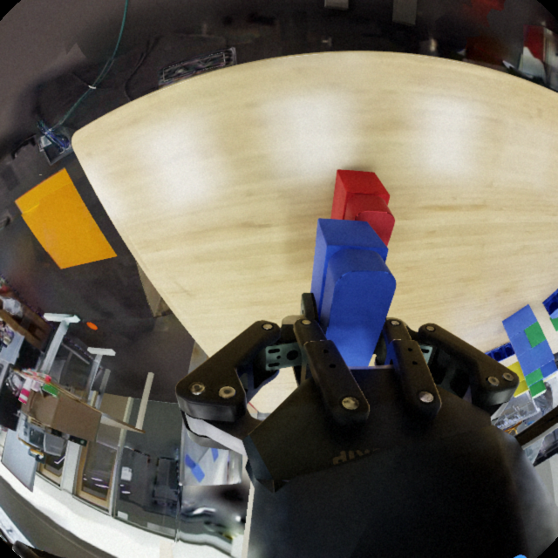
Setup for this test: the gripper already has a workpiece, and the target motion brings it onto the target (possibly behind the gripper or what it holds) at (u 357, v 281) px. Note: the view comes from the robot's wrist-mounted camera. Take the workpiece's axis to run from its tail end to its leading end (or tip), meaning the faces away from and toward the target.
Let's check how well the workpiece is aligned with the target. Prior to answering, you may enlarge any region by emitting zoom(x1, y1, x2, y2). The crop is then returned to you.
zoom(230, 150, 500, 420)
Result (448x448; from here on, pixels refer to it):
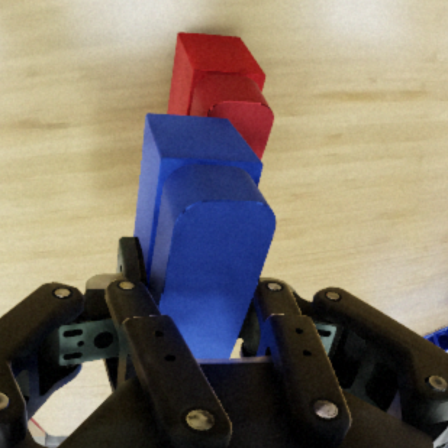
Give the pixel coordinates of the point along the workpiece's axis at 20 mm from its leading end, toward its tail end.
(173, 286)
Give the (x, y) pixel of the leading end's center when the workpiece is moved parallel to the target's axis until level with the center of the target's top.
(162, 226)
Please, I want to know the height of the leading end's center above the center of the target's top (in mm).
17
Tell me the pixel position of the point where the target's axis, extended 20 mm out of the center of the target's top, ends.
(220, 252)
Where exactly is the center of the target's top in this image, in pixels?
(212, 217)
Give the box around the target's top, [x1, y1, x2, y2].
[162, 99, 280, 292]
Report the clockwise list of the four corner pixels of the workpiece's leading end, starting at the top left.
(145, 112), (229, 118), (177, 349), (119, 350)
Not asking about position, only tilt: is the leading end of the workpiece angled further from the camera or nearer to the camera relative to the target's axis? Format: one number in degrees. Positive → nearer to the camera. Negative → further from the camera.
-14
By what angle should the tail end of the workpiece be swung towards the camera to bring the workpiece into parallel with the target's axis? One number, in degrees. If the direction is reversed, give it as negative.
-14
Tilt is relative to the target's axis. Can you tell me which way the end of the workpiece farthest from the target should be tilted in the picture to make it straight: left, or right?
Left
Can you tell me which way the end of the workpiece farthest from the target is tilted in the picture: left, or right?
Right
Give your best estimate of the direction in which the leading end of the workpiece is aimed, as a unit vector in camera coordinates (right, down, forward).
[0.02, -0.53, 0.85]
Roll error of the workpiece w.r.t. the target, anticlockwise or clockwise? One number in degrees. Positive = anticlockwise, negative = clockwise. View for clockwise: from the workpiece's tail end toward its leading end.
-1
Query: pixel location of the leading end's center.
(167, 255)
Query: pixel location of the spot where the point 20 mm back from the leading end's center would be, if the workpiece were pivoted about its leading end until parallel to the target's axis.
(172, 294)
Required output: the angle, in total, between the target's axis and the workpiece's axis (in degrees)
15
